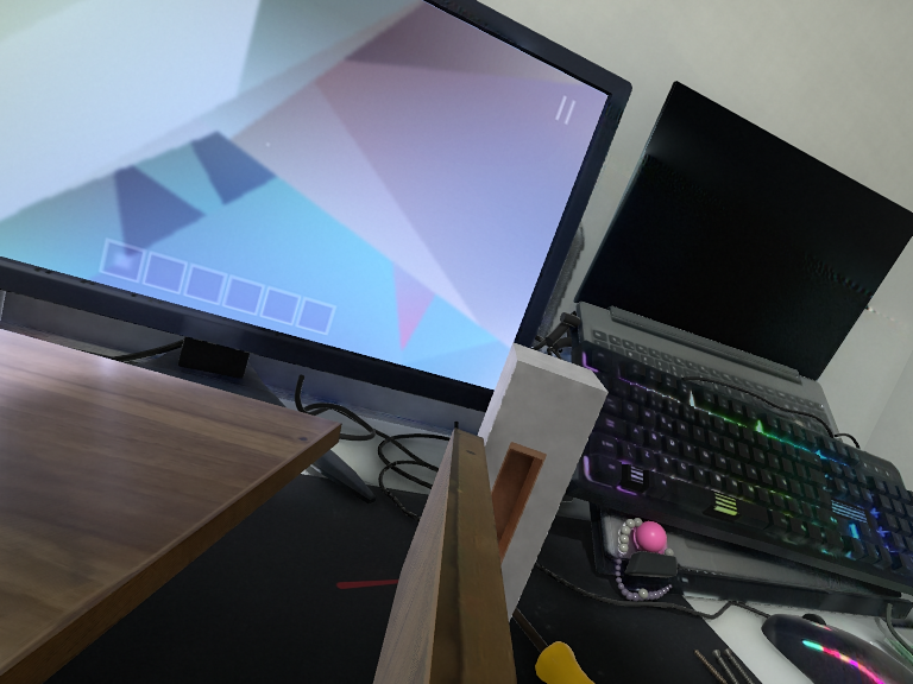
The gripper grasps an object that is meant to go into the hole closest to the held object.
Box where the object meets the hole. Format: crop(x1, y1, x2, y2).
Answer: crop(230, 224, 690, 684)
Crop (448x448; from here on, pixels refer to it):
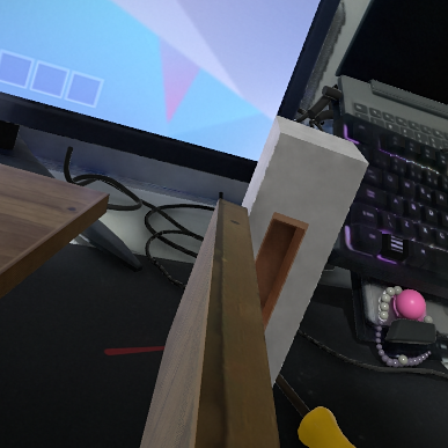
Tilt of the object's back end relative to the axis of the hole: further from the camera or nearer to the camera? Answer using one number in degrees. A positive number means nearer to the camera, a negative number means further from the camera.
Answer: 8
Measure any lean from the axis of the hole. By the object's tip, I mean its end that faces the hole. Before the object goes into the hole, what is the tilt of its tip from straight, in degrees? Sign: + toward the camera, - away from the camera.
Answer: -8°
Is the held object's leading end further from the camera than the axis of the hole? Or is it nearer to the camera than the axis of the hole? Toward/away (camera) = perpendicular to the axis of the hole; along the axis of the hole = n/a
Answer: nearer
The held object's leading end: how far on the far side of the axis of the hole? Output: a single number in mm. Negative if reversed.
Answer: -13.0
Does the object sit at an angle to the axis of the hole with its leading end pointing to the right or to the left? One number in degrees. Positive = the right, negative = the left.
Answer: -2
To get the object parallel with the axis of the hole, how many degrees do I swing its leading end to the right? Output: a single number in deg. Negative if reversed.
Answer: 2
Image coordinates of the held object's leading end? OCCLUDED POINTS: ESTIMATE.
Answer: [207, 273]
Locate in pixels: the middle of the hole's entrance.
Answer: [262, 289]
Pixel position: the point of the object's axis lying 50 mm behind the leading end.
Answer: [200, 326]
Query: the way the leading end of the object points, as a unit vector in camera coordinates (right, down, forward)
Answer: [0.02, -0.06, 1.00]
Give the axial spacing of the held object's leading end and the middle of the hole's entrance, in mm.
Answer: 13.0 mm
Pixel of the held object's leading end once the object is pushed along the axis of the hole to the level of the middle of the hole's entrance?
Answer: [209, 259]
